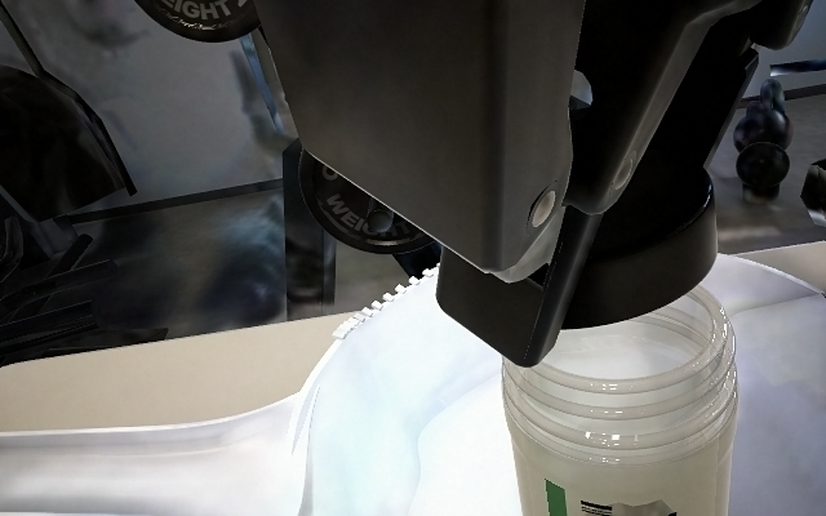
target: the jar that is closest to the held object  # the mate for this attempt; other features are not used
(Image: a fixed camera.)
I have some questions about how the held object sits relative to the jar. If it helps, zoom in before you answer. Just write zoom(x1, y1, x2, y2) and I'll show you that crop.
zoom(356, 30, 826, 500)
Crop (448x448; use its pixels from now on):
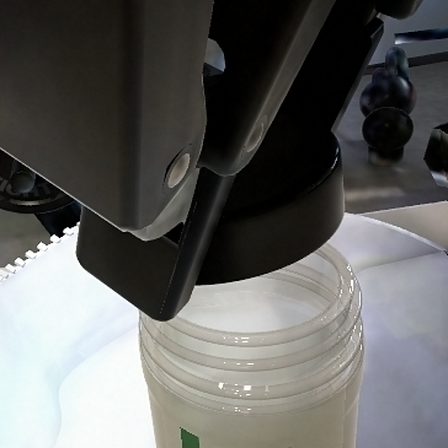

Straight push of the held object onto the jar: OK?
Not yet. Swing the held object's top 5° right, pivoting on its leading end. Shift the held object 0.6 cm right and 0.2 cm closer to the camera. Then guide it straight on.

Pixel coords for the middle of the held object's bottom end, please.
x=211, y=214

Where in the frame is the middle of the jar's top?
x=243, y=271

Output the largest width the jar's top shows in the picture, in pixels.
215

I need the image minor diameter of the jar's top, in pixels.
121

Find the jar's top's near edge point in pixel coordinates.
x=248, y=341

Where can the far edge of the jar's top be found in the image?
x=239, y=218

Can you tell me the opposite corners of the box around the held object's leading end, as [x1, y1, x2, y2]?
[92, 160, 344, 286]

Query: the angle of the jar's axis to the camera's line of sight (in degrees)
54

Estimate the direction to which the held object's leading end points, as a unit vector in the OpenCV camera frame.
[0.25, 0.86, 0.45]

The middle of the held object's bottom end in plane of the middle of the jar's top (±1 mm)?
no

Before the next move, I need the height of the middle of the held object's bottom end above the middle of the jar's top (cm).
1.3

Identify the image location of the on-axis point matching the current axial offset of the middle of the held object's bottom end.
x=241, y=217

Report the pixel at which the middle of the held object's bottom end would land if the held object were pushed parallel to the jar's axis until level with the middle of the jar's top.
x=214, y=267
